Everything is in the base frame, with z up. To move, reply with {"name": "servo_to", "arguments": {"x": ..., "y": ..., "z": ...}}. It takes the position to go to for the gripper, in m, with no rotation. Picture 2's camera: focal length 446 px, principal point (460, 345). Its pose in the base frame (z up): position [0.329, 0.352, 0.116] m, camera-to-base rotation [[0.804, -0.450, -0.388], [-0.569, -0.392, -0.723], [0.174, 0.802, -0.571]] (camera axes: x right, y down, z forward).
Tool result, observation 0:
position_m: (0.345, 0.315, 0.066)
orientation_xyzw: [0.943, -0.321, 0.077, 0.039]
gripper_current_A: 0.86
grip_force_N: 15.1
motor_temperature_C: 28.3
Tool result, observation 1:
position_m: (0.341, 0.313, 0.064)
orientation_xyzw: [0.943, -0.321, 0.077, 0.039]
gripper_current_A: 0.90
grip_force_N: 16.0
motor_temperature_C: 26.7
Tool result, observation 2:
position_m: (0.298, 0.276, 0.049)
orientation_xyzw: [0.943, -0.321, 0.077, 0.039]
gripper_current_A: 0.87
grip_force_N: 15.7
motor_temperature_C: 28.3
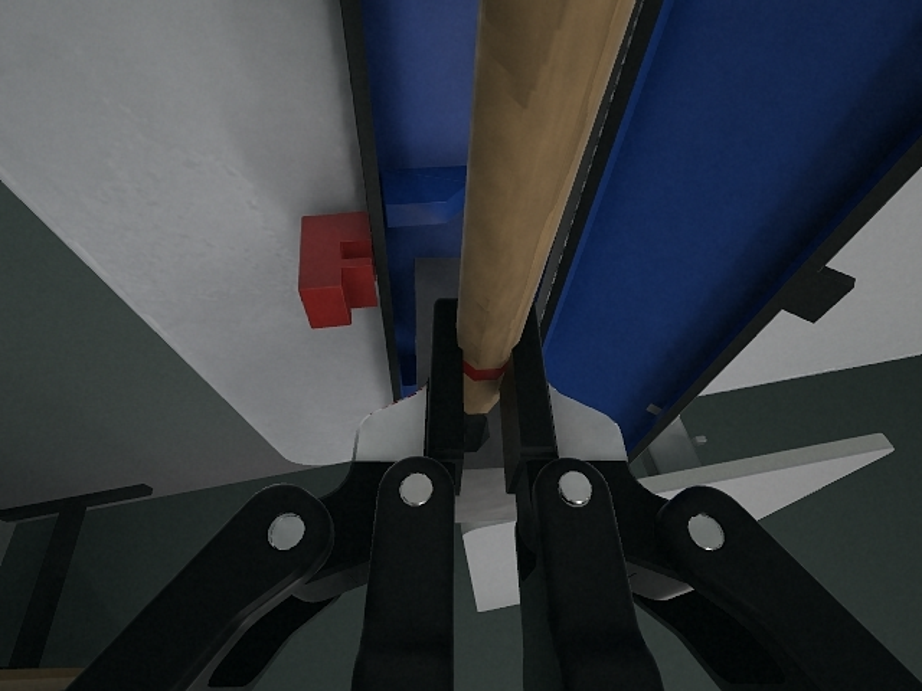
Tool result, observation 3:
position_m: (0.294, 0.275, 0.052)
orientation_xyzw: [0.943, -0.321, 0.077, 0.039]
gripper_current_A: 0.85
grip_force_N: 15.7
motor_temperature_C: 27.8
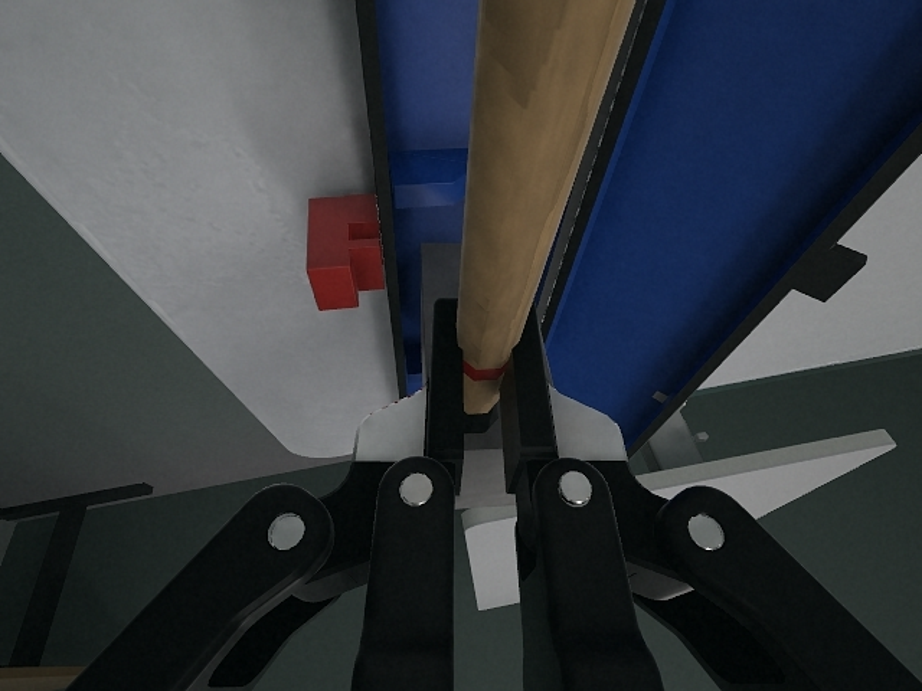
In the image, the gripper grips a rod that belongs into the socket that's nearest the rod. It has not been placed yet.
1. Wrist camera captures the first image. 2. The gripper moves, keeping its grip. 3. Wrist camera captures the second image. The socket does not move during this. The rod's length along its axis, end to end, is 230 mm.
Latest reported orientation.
[0.943, -0.321, 0.077, 0.039]

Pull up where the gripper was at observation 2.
(0.298, 0.276, 0.049)

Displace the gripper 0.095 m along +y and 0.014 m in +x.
{"name": "servo_to", "arguments": {"x": 0.308, "y": 0.370, "z": 0.052}}

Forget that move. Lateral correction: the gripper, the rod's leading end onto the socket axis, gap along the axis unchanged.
{"name": "servo_to", "arguments": {"x": 0.294, "y": 0.275, "z": 0.052}}
